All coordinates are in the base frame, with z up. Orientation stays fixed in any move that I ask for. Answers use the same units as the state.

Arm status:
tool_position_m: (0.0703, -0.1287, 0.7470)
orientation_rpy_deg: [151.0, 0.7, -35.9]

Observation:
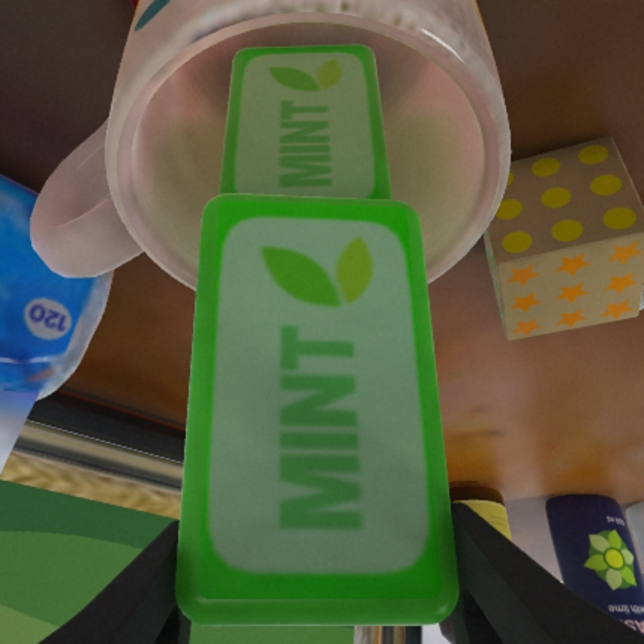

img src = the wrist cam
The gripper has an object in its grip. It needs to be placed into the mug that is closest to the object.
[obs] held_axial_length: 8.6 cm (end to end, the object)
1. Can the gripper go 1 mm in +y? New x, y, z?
(0.0703, -0.1277, 0.7470)
